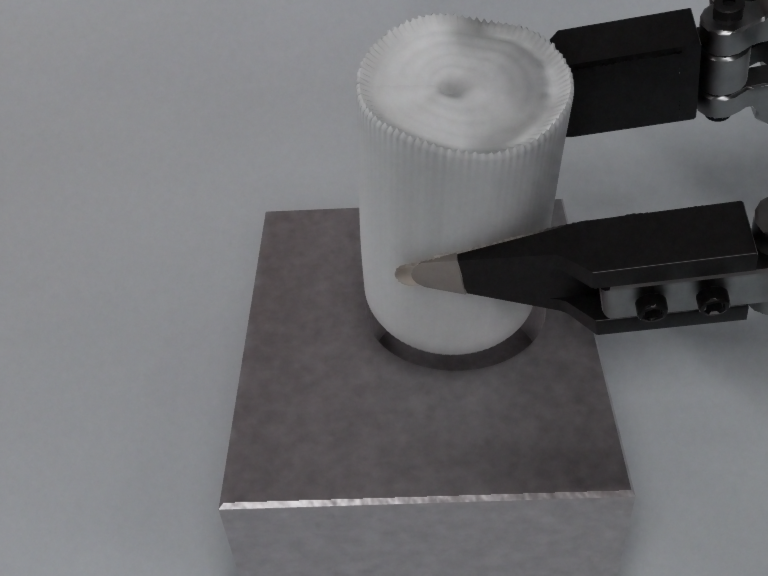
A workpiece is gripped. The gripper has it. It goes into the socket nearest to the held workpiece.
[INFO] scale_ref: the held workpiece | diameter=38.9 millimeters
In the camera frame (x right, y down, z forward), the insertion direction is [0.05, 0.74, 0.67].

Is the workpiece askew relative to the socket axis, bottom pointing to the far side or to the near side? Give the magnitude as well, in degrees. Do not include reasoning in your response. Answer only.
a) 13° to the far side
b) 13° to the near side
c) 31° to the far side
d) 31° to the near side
a
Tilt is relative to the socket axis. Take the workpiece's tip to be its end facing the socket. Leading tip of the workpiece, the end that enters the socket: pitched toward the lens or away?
Away
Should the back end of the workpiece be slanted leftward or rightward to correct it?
It should be slanted leftward.
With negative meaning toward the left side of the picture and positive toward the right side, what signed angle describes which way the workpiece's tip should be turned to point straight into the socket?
+3°
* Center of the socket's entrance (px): (455, 305)
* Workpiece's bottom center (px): (449, 288)
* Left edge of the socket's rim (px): (365, 305)
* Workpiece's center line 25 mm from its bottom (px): (454, 218)
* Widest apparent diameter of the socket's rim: 180 px
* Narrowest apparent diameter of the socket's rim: 121 px
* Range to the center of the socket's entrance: 20.8 cm
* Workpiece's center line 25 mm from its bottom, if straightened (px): (448, 199)
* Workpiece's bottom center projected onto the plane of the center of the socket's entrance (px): (449, 303)
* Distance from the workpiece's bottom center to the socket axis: 1.4 mm
